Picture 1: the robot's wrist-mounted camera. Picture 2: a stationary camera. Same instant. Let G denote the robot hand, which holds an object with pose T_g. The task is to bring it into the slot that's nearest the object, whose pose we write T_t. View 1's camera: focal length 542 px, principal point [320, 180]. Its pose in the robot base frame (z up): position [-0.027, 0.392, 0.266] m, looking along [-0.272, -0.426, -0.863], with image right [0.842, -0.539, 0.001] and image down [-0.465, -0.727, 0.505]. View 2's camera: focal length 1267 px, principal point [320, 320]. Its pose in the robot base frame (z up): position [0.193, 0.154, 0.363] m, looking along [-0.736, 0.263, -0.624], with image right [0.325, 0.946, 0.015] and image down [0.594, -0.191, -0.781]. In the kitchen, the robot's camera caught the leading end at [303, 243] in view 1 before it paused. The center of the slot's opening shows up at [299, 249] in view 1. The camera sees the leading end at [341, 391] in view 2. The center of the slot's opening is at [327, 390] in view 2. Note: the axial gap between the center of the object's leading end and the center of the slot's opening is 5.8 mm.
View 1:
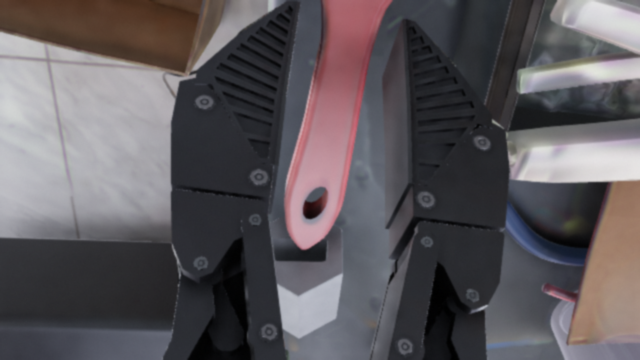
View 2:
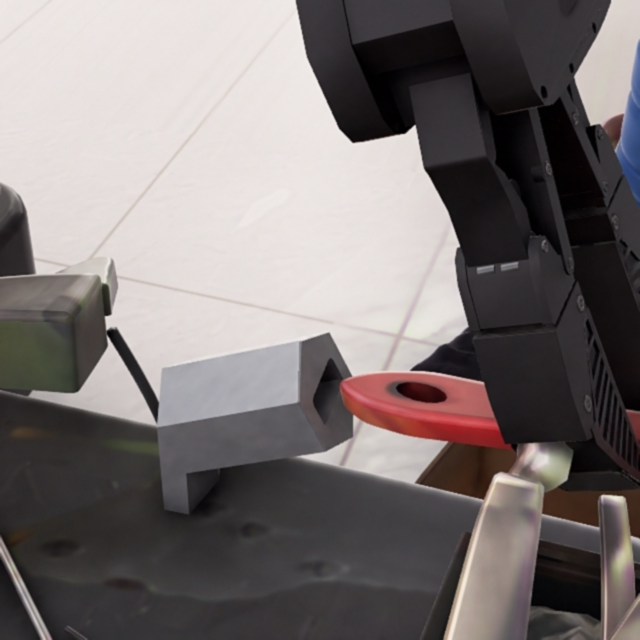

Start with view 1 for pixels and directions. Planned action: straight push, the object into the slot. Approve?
Not yet. Swing the object's tail end 8 degrees to the left and 16 degrees nearer to the camera, pivoting on its leading end. Turn it 2 degrees anticlockwise, as seen from its tail end. Move the object 1.6 mm to the left. Then push it straight in.
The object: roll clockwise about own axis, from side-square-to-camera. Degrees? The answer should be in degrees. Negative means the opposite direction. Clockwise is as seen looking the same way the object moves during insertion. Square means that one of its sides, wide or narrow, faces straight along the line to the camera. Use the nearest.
-6
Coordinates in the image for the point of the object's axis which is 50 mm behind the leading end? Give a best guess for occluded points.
[322, 157]
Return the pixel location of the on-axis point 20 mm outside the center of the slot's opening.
[299, 228]
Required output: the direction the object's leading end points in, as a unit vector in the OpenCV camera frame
[-0.17, 0.75, 0.64]
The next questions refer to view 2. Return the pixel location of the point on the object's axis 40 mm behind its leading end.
[451, 407]
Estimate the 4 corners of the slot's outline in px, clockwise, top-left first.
[330, 354], [343, 379], [325, 426], [311, 401]
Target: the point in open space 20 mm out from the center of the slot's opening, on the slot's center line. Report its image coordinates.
[379, 380]
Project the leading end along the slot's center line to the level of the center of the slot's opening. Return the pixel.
[327, 393]
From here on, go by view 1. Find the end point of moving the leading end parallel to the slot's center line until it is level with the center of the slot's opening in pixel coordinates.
[303, 249]
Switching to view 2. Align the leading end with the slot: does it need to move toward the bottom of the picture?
no
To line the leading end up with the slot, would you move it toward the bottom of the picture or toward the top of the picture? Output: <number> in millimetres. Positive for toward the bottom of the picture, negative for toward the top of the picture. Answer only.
-1.2
